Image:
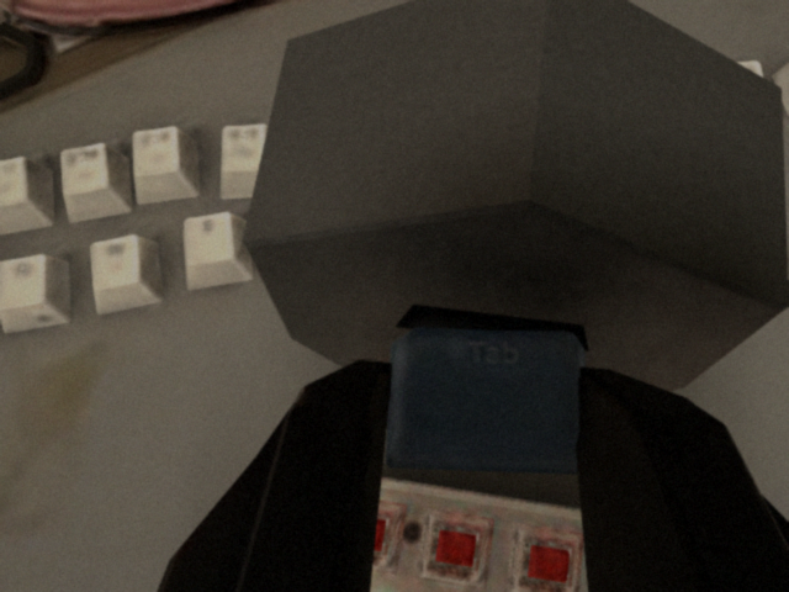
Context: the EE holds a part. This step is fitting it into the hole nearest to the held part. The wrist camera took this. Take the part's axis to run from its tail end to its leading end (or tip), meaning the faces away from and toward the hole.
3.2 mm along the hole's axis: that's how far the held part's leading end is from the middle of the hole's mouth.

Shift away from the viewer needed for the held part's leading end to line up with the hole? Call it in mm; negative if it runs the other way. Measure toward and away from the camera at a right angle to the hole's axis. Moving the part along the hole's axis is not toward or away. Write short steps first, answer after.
Leading end at (489,333), hole at (494,327)
Gap along the axis ≈ 3.2 mm
Pushed straight in, it lands at (492,312)
Its miss has a component of 14.9 px toward the viewer
Scale that way ≈ 2.3 px/mm
Offset = 14.9 / 2.3 = 6.5 mm
Final answer: 6.5

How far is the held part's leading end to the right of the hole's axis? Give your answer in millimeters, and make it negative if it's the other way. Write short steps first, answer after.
Leading end at (489,333), hole at (494,327)
Gap along the axis ≈ 3.2 mm
Pushed straight in, it lands at (492,312)
Its miss has a component of 3.5 px to the left
Scale that way ≈ 7.0 px/mm
Offset = 3.5 / 7.0 = 0.5 mm
Final answer: -0.5

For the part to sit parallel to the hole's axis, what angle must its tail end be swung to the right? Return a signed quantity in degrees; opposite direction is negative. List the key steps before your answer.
Leading end at (489,333)
10 mm back along its center line: (490,404)
If it were straight, that would be at (482,404)
The difference has a component of 7.6 px to the right
At about 7.5 px/mm, that's 7.6 / 7.5 = 1.0 mm
Its tail end leans asin(1.0 / 10) = 6° that way, so its leading end points to the left
Final answer: -6

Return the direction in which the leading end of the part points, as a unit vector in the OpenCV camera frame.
[0.04, -0.93, 0.36]

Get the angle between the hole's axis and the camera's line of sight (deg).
71

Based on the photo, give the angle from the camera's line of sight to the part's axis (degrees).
72

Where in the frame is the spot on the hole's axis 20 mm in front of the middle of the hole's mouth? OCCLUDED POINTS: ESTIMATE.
(480,462)

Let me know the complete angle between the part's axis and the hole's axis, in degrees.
6
